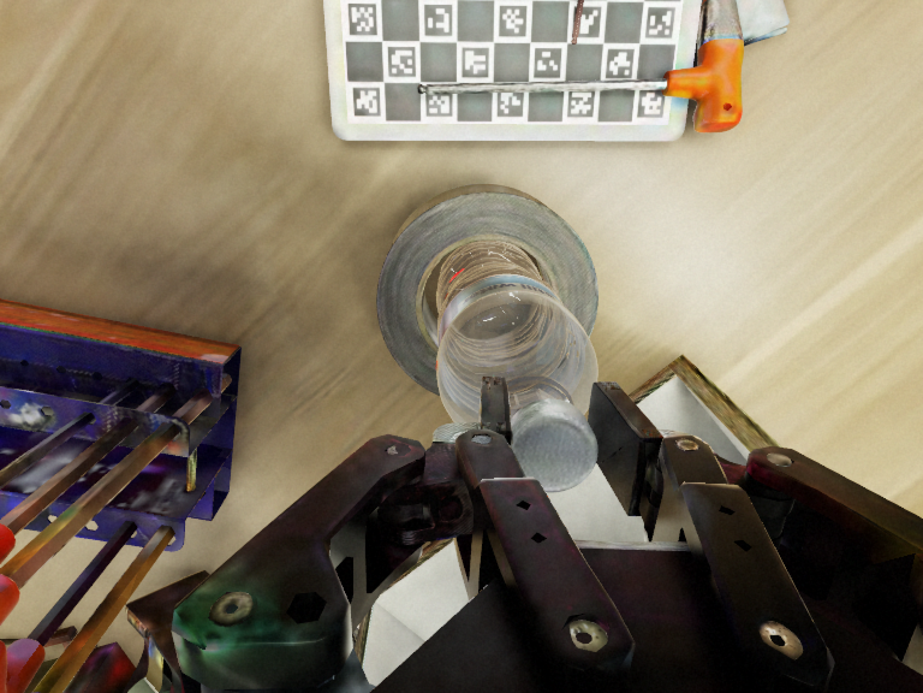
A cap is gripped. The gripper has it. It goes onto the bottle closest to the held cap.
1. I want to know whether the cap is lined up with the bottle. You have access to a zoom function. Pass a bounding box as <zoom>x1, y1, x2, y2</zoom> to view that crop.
<zoom>470, 390, 610, 530</zoom>
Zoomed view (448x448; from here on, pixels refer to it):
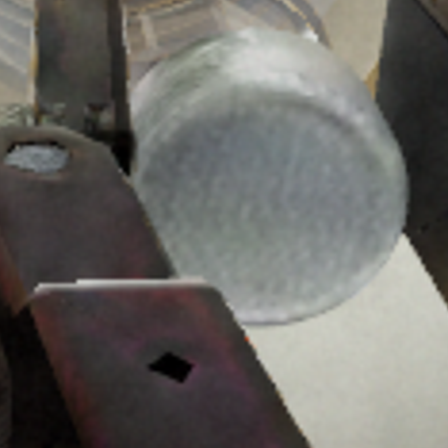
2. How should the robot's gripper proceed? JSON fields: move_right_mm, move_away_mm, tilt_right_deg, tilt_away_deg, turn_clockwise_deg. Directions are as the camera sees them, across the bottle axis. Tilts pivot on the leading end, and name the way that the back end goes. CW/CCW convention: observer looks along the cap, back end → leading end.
{"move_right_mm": -3.2, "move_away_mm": 1.7, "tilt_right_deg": 0, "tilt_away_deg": -1, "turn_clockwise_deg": 0}
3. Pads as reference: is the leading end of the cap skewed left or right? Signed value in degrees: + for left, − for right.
+1
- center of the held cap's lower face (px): x=247, y=152
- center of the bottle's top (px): x=204, y=123
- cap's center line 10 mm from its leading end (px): x=267, y=211
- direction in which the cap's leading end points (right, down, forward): [-0.03, -0.38, 0.93]
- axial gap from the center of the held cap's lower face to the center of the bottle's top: 10.2 mm
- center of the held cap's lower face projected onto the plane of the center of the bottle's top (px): x=230, y=100
